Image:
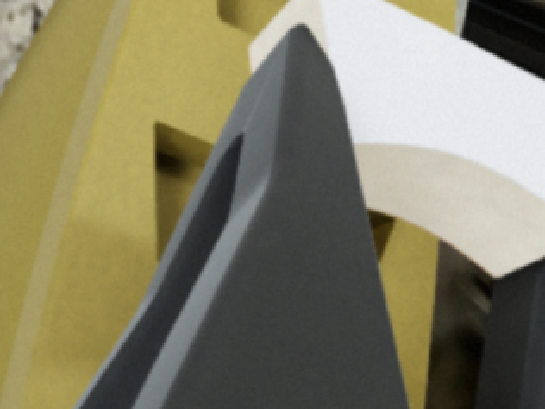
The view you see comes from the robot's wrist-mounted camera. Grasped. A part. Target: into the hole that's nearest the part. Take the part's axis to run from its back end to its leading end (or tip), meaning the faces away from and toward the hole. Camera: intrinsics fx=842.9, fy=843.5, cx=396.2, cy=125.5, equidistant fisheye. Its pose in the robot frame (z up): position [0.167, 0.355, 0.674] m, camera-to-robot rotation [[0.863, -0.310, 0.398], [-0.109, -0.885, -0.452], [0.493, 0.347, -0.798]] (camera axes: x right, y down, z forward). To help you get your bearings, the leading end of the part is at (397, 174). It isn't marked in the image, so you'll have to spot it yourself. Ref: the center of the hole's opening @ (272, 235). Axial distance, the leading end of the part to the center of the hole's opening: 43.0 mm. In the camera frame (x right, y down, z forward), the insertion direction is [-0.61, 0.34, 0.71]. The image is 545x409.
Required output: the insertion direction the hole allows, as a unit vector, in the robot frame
[-0.35, -0.56, -0.75]
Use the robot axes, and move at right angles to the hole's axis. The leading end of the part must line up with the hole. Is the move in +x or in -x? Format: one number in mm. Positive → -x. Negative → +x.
-5.7
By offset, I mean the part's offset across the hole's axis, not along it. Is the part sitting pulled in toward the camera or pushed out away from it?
Pulled in toward the camera, 6.1 mm.
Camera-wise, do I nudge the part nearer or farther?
farther
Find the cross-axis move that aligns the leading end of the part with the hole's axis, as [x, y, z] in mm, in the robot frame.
[5.7, -0.8, -2.0]
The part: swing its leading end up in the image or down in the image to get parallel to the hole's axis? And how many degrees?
5° up
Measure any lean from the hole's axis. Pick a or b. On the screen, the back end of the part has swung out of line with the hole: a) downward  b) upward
b
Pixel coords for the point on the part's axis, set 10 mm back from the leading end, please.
(441, 144)
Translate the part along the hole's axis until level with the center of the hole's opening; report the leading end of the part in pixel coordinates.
(246, 248)
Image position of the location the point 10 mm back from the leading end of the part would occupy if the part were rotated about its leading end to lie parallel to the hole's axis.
(445, 150)
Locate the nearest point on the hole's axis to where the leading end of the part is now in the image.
(425, 160)
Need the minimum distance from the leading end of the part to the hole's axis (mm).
6.1
